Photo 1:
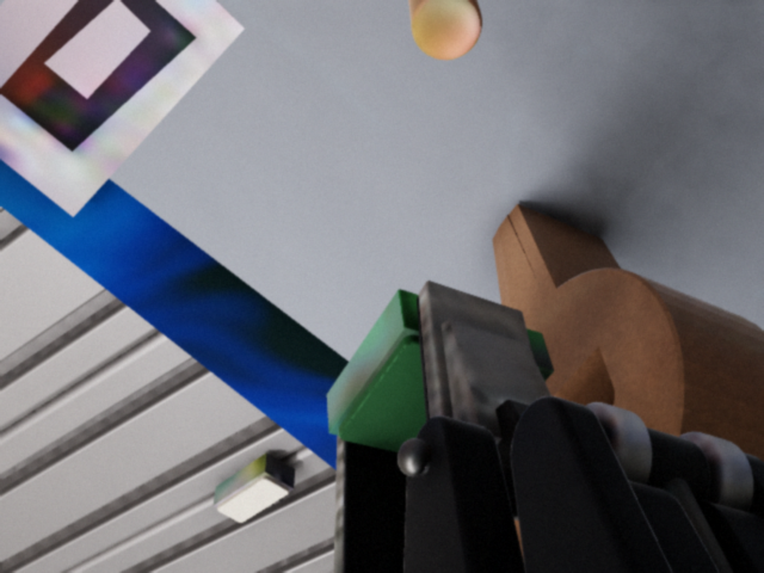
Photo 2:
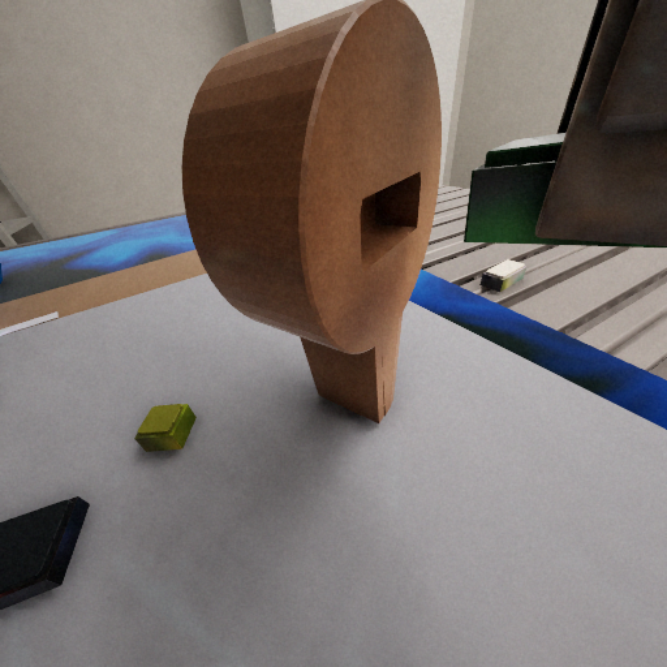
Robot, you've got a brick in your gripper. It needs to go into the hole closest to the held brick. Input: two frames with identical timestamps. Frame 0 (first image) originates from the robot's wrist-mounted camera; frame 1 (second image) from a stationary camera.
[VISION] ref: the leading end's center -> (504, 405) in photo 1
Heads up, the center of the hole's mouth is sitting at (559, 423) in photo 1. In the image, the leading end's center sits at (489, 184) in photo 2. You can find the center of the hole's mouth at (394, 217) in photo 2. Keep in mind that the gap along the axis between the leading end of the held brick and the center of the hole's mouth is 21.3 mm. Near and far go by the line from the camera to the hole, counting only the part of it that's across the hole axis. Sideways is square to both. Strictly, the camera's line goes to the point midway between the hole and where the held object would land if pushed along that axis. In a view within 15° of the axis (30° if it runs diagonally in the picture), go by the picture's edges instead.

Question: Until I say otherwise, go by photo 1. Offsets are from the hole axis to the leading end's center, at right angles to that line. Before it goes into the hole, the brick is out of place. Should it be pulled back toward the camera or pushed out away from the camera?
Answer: Pushed out
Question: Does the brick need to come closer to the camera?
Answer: No.
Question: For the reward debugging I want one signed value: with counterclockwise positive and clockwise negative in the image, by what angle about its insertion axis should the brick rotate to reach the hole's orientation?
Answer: 2.0°
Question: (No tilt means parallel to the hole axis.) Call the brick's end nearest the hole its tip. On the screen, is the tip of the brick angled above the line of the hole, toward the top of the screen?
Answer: Yes
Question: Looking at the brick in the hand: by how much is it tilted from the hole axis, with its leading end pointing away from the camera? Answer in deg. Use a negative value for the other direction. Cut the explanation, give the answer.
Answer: 3.7
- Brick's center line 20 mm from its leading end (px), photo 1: (417, 382)
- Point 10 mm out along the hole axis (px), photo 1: (522, 411)
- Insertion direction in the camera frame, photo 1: [0.90, 0.32, 0.30]
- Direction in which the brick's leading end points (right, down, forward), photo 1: [0.89, 0.28, 0.37]
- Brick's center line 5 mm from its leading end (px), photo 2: (522, 181)
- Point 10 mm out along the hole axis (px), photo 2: (434, 219)
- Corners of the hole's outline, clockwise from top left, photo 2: (359, 200), (421, 170), (417, 227), (361, 273)
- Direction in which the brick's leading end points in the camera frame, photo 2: [-0.81, -0.21, 0.54]
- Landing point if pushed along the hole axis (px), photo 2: (381, 183)
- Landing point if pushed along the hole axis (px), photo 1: (591, 432)
